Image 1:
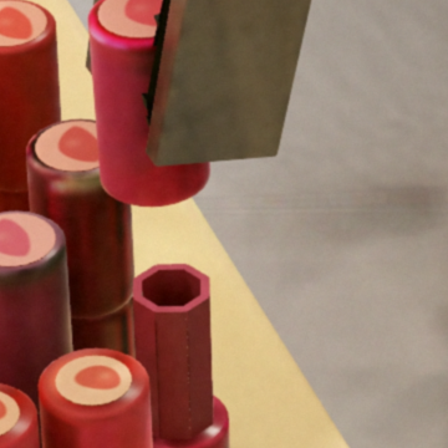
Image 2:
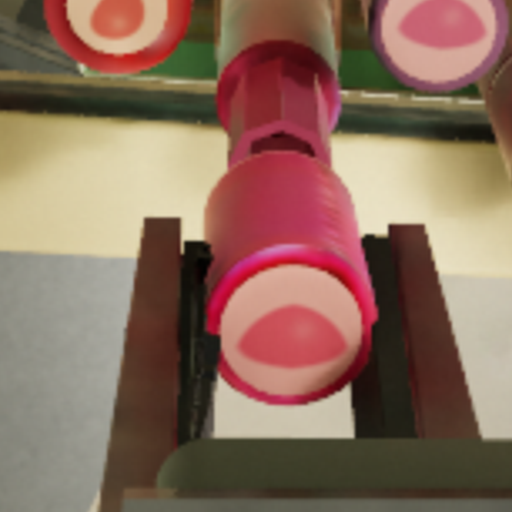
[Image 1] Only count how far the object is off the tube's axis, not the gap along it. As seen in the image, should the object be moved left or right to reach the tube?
Right
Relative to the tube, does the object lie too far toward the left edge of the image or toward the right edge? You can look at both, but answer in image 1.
It lies too far toward the left edge.
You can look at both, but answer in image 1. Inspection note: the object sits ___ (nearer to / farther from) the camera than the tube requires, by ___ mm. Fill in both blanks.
Nearer to, 1.1 mm
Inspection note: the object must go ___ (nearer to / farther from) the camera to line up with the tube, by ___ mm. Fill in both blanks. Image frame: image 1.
Farther from, 1.1 mm
